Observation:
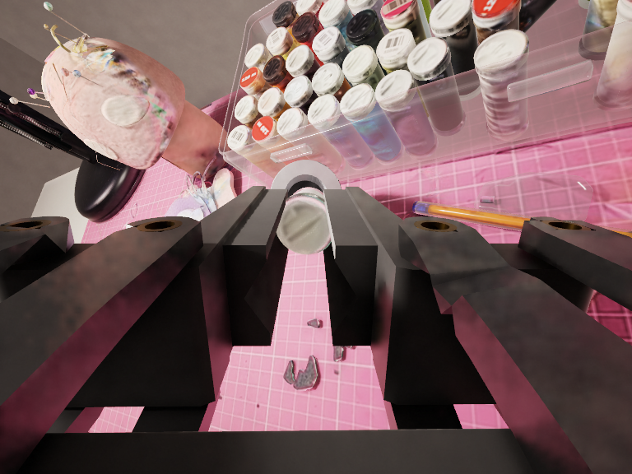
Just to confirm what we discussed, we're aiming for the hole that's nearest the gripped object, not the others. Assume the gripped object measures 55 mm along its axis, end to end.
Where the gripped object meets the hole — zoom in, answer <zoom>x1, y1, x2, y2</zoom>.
<zoom>240, 130, 370, 260</zoom>
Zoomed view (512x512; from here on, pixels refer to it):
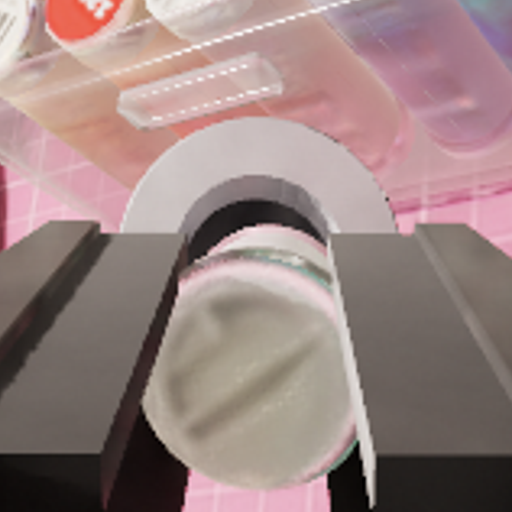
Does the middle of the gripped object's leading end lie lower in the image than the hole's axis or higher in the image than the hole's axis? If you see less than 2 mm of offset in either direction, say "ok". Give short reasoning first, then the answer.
Leading end at (272, 305), hole at (260, 261)
Gap along the axis ≈ 3.2 mm
Pushed straight in, it lands at (272, 306)
Its miss has a component of 45.3 px down in the image
Scale that way ≈ 8.0 px/mm
Offset = 45.3 / 8.0 = 5.7 mm
=> Lower
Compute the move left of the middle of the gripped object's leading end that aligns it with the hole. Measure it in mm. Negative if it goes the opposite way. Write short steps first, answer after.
Leading end at (272, 305), hole at (260, 261)
Gap along the axis ≈ 3.2 mm
Pushed straight in, it lands at (272, 306)
Its miss has a component of 11.9 px right
Scale that way ≈ 7.96 px/mm
Offset = 11.9 / 7.96 = 1.5 mm
=> 1.5
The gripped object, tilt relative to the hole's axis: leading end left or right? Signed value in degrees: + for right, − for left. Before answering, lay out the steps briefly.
Leading end at (272, 305)
50 mm back along its center line: (252, 348)
If it were straight, that would be at (283, 282)
The difference has a component of 31.0 px left
At about 12.0 px/mm, that's 31.0 / 12.0 = 2.6 mm
Its tail end leans asin(2.6 / 50) = 3° that way, so its leading end points right
=> 3
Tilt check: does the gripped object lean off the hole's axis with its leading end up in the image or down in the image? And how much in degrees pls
6 degrees up
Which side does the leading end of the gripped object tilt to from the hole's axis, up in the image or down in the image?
Up
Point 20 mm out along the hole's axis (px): (261, 247)
